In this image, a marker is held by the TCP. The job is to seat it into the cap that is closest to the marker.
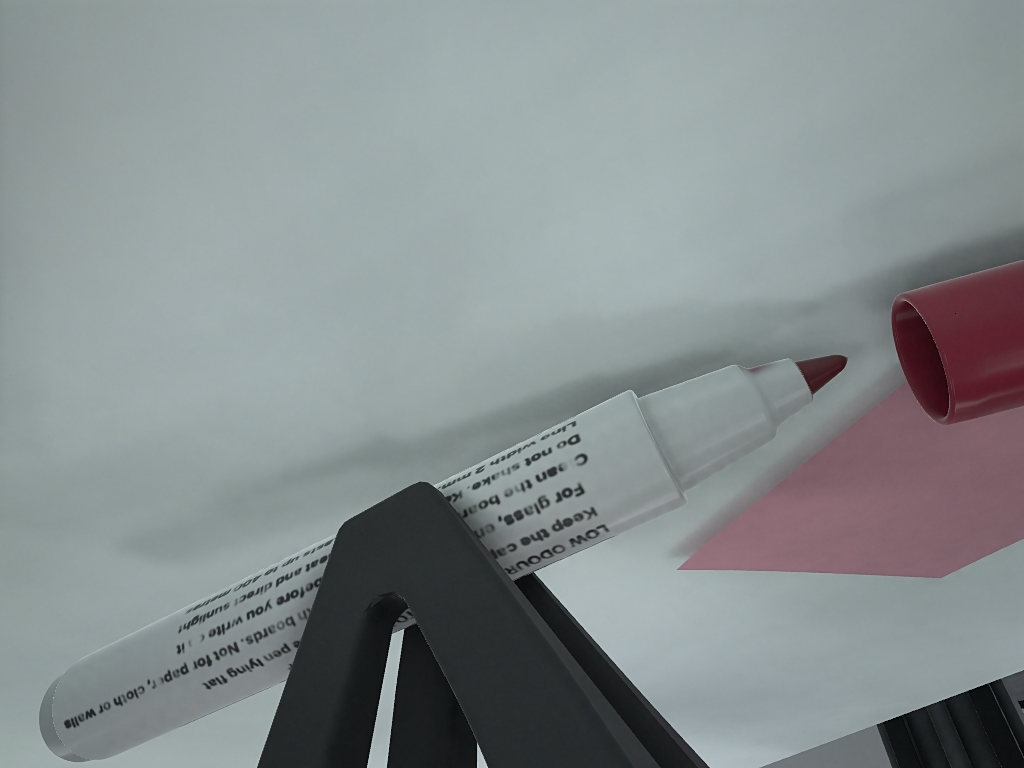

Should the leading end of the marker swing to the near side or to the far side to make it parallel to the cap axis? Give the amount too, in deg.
Near side, 3 deg
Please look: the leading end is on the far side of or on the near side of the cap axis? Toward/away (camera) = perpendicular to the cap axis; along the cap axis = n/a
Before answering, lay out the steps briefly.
Leading end at (848, 357), cap at (918, 359)
Gap along the axis ≈ 6.1 mm
Pushed straight in, it lands at (903, 342)
Its miss has a component of 9.0 px to the far side
Scale that way ≈ 2.63 px/mm
Offset = 9.0 / 2.63 = 3.4 mm
Answer: Far side
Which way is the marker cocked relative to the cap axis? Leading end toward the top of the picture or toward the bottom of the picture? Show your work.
Leading end at (848, 357)
50 mm back along its center line: (493, 522)
If it were straight, that would be at (477, 459)
The difference has a component of 64.8 px toward the bottom of the picture
At about 7.19 px/mm, that's 64.8 / 7.19 = 9.0 mm
Its rear end leans asin(9.0 / 50) = 10° that way, so its leading end points toward the top of the picture
Answer: Up
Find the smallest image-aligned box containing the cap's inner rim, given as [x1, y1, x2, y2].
[893, 302, 948, 418]
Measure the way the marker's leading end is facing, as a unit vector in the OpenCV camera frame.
[0.87, -0.45, -0.21]
